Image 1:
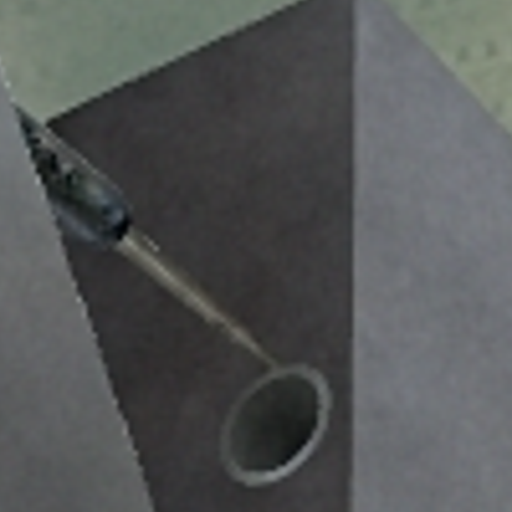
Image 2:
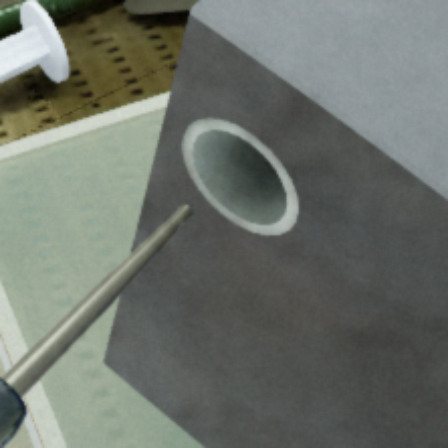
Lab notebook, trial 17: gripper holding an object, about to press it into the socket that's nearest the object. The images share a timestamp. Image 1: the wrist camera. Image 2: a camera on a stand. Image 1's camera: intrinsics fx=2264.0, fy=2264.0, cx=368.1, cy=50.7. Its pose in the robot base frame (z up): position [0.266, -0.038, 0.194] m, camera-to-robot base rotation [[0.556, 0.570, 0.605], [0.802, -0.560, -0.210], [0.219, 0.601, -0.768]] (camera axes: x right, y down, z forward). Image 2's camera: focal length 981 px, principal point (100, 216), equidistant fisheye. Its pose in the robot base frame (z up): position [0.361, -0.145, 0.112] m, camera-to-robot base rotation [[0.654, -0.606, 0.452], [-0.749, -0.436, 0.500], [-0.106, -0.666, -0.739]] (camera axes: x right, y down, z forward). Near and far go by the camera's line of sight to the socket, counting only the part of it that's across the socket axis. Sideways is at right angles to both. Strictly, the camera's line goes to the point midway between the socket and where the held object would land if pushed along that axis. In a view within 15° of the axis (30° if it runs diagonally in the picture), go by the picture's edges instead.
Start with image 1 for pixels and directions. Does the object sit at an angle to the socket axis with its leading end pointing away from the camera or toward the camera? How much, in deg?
1 degree toward
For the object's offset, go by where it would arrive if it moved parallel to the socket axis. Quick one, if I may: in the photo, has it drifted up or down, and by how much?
Up, 4.4 mm
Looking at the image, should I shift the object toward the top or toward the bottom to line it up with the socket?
Shift it toward the bottom of the image.
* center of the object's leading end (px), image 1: (278, 366)
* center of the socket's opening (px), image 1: (274, 423)
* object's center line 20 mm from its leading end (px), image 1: (146, 255)
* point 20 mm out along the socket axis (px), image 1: (143, 318)
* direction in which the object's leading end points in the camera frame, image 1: [0.56, 0.58, 0.59]
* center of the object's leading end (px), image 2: (191, 205)
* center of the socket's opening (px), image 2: (238, 178)
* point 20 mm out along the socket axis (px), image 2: (91, 326)
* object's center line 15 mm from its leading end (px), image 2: (83, 314)
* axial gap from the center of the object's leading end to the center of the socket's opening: 2.9 mm
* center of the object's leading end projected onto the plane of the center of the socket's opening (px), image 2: (210, 187)
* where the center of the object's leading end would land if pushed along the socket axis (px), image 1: (295, 381)
